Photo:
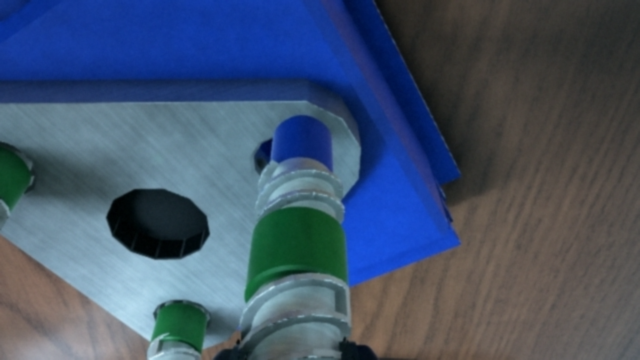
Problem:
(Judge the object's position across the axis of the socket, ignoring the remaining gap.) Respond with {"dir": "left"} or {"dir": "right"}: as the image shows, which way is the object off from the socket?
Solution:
{"dir": "right"}

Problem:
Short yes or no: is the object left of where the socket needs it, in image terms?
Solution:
No

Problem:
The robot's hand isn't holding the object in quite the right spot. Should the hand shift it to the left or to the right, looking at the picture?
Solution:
It should shift it to the left.

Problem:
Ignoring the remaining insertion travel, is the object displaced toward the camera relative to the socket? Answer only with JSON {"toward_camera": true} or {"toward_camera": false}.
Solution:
{"toward_camera": true}

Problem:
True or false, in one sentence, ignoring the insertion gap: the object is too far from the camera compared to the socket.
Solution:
False, it is not too far from the camera.
